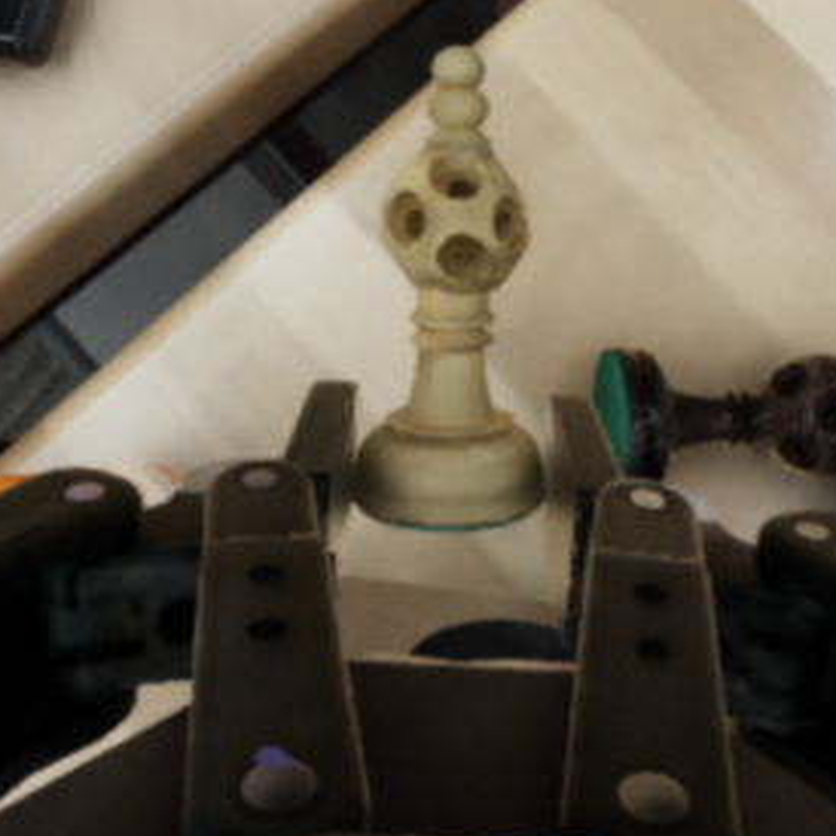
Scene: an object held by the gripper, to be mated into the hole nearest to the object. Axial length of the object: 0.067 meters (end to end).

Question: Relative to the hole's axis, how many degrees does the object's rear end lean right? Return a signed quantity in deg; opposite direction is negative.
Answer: 0

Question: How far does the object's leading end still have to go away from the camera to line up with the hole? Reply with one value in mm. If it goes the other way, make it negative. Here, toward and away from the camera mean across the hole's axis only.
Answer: 5.9

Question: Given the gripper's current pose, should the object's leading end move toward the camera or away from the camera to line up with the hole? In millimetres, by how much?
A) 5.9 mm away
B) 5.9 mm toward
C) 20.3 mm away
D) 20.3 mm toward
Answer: A

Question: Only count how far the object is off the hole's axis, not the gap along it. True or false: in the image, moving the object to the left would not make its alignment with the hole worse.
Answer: False

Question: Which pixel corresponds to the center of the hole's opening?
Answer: (504, 663)

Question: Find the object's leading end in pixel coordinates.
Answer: (448, 499)

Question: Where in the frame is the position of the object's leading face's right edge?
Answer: (547, 500)

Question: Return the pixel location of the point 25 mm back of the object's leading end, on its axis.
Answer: (450, 335)

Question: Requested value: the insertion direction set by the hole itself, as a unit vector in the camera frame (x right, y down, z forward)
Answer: [-0.02, 1.00, 0.08]

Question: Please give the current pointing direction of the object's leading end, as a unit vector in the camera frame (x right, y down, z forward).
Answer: [-0.02, 1.00, 0.09]

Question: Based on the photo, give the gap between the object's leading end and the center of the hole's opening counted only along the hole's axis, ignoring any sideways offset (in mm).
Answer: 28.5

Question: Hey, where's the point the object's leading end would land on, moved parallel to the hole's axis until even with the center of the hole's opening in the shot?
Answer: (445, 682)

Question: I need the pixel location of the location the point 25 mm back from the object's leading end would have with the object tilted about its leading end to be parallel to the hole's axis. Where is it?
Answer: (451, 334)
